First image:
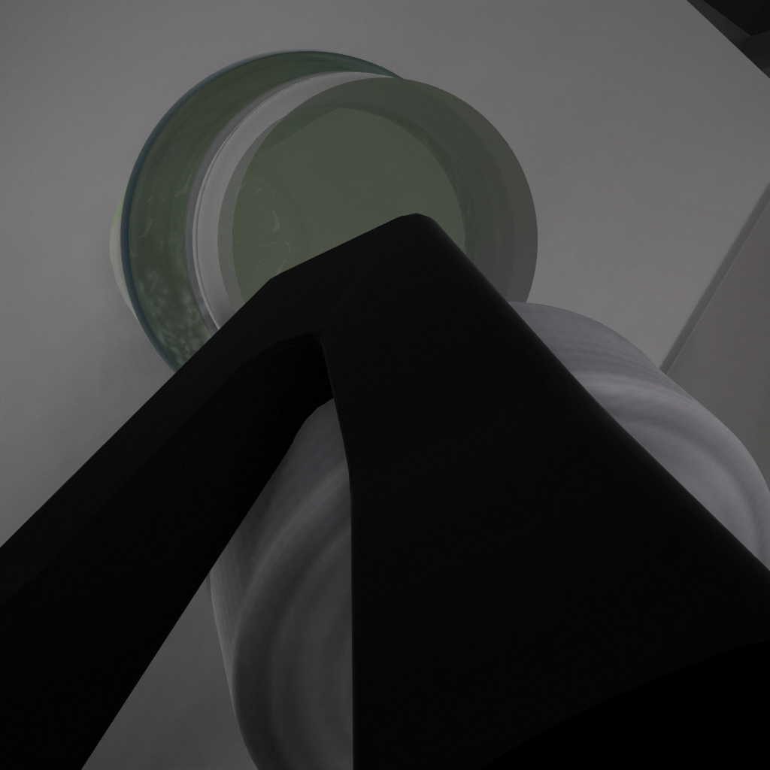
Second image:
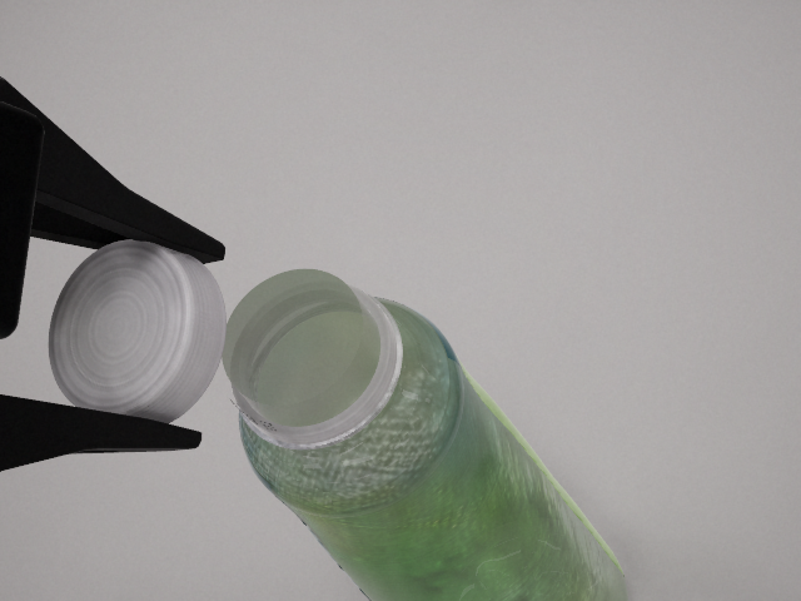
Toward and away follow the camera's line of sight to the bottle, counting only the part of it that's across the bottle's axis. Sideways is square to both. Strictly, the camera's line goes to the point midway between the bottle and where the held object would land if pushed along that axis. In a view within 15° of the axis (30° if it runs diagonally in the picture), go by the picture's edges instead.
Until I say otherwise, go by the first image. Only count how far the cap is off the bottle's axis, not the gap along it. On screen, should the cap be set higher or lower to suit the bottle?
higher

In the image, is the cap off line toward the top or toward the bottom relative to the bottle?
Toward the bottom

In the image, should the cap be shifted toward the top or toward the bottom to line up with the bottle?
Toward the top

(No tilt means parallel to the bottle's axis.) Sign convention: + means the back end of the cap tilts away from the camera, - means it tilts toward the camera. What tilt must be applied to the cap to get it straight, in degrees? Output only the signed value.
-6

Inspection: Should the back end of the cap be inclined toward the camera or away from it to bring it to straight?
The back end should be inclined 6° toward the camera.

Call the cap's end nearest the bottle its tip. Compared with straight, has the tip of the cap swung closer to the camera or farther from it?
closer

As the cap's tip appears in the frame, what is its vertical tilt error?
Tip tilted up

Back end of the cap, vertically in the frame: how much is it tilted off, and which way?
17°, down
